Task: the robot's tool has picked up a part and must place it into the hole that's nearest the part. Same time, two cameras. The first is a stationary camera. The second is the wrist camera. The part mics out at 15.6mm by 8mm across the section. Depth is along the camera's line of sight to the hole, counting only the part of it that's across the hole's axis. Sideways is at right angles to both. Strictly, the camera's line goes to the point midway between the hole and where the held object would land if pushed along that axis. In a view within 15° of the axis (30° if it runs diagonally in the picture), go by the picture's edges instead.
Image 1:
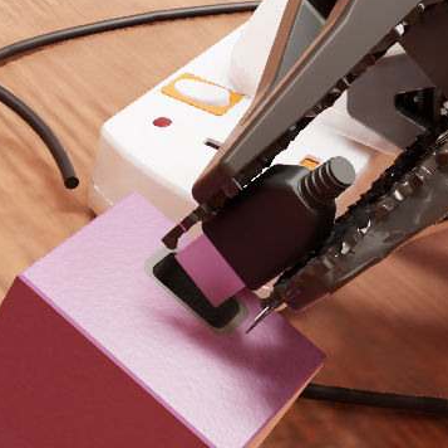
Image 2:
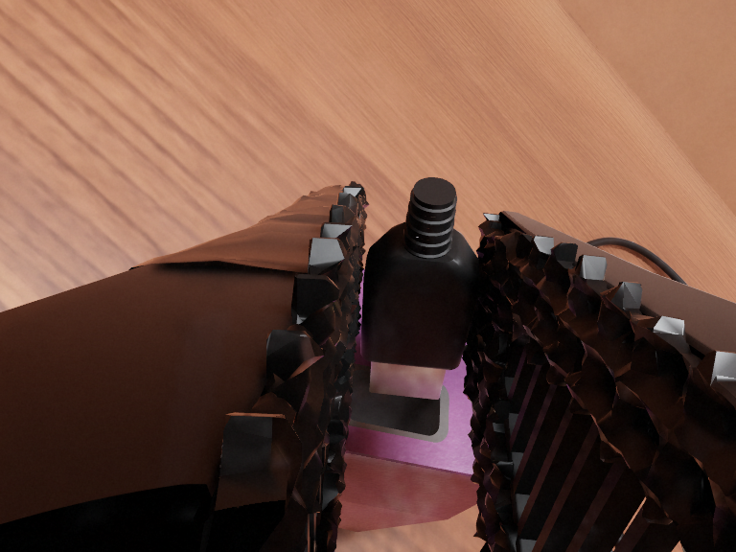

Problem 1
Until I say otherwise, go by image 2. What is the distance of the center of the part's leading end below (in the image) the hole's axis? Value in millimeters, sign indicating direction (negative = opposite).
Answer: -1.5
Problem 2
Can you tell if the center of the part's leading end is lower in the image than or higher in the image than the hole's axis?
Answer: Higher
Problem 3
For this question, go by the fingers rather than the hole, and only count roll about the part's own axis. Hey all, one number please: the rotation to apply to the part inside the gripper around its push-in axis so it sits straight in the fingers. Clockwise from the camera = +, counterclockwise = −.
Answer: -2.4°
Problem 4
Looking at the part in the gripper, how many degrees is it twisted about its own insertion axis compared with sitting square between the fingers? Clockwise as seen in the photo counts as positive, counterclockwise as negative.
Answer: 2.4°
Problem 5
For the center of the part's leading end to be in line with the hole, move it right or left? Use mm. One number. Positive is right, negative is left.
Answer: -0.5
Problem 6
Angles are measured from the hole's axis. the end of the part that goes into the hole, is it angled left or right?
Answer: right
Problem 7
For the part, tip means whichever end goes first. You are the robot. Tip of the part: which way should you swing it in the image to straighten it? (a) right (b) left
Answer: b
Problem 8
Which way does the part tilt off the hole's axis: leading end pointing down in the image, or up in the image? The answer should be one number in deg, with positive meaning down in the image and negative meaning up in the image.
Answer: 8.2
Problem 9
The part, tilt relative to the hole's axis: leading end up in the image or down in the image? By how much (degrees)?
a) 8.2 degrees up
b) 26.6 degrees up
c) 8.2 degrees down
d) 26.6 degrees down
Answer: c
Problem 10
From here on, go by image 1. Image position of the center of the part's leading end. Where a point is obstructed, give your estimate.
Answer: (201, 276)
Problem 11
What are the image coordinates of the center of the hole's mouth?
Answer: (196, 289)
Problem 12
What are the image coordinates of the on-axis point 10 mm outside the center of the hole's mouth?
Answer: (219, 255)
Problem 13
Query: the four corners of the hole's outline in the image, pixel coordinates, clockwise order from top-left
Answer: (147, 270), (175, 248), (244, 308), (218, 332)
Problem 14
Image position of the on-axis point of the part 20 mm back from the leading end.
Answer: (263, 230)
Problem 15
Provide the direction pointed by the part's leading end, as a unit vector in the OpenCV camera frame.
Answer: [-0.54, 0.46, 0.71]
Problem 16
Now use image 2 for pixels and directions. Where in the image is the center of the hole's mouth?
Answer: (394, 402)
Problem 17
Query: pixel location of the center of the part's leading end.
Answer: (404, 384)
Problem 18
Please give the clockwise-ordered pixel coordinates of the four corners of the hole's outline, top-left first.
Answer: (350, 367), (440, 387), (439, 437), (343, 418)
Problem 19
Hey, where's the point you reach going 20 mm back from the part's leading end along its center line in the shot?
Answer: (415, 313)
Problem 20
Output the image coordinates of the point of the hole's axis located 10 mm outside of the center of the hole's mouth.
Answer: (412, 380)
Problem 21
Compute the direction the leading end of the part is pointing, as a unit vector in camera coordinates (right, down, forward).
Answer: [-0.03, 0.67, 0.75]
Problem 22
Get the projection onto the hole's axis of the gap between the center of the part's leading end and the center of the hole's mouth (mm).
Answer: 4.7
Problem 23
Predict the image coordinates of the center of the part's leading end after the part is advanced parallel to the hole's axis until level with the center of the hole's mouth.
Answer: (396, 394)
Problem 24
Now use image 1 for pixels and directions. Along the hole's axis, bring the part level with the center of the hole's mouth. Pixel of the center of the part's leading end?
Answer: (190, 292)
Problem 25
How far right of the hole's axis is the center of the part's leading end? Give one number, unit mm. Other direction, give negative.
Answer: -0.6
